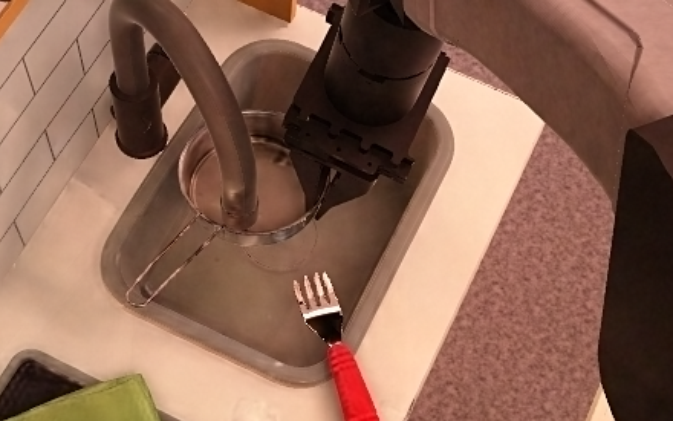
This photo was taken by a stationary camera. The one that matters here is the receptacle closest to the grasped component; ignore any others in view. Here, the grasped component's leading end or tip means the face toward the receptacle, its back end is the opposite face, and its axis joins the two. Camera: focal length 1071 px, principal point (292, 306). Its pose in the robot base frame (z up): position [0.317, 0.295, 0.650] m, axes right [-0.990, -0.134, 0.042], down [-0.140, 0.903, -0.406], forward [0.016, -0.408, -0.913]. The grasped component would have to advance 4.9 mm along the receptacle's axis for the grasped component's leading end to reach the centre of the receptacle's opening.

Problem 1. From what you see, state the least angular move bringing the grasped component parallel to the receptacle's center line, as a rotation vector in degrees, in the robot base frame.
[-4, -1, 0]
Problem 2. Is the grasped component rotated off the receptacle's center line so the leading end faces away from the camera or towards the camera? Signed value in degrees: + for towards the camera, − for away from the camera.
4
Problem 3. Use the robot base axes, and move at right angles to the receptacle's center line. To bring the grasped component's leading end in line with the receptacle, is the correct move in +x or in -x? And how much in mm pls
20 mm -x
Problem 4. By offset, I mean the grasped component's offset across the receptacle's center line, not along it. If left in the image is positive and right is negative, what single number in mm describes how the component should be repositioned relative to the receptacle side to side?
-20 mm
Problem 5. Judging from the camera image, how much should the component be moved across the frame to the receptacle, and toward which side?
20 mm toward the right
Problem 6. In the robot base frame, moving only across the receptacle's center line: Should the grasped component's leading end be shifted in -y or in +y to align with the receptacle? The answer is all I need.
-y
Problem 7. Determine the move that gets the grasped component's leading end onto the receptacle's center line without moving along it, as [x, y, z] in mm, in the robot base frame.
[-20.3, -2.3, 0.0]
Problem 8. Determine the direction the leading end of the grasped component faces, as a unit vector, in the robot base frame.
[-0.01, 0.07, -1.00]
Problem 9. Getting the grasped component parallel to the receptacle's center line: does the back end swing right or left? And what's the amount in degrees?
0°
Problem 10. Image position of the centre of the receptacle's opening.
(283, 196)
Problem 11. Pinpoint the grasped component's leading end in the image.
(254, 191)
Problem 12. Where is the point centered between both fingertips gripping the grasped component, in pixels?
(314, 210)
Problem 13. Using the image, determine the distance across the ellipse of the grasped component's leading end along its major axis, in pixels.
131
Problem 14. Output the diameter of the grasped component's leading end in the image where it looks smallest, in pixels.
109
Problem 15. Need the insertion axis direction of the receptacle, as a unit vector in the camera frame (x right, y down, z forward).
[-0.04, 0.41, 0.91]
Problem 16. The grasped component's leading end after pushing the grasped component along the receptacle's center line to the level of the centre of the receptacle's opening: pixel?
(254, 194)
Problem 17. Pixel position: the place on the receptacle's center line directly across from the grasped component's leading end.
(284, 192)
